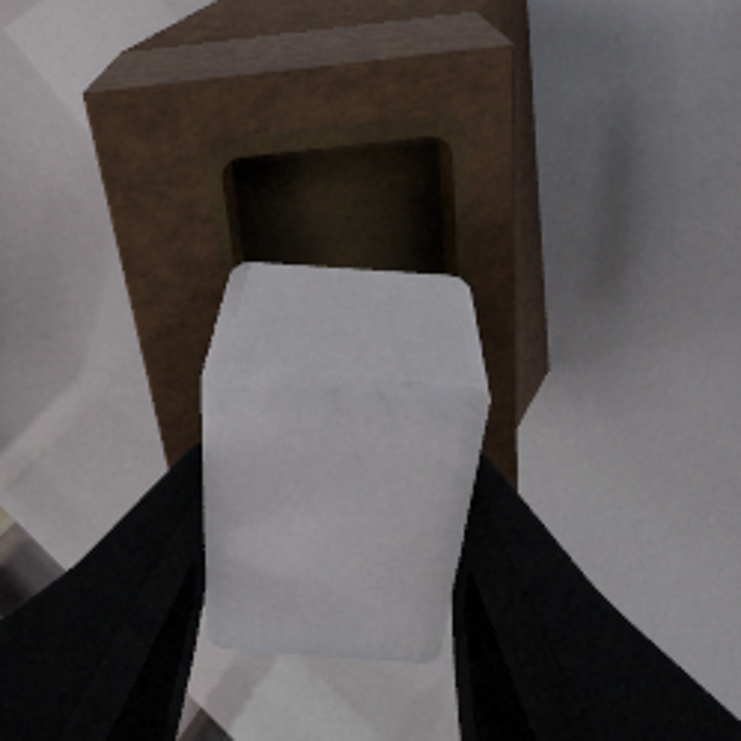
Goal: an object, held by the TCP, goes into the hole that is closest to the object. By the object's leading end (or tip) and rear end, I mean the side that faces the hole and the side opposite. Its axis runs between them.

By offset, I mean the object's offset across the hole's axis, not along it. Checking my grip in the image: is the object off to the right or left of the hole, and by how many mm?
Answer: Left, 3.1 mm
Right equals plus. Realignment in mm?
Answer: 3.1 mm
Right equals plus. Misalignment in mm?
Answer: -3.1 mm
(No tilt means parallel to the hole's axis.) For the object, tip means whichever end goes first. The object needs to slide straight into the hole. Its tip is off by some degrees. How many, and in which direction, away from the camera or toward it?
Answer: 6 degrees, toward the camera.
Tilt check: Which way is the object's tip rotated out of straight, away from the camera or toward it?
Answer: The tip is rotated 6° toward the camera.
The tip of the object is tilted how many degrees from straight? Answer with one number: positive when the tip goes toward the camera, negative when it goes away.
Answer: +6°
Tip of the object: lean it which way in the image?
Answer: Left
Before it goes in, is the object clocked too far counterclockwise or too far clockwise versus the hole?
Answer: clockwise
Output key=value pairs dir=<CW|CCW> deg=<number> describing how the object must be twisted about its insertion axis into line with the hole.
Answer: dir=CCW deg=8
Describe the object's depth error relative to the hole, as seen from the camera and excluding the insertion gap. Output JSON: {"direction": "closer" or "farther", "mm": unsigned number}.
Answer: {"direction": "farther", "mm": 8.8}
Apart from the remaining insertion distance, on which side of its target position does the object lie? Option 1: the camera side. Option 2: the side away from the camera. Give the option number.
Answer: 2
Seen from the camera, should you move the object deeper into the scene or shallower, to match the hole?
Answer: Shallower
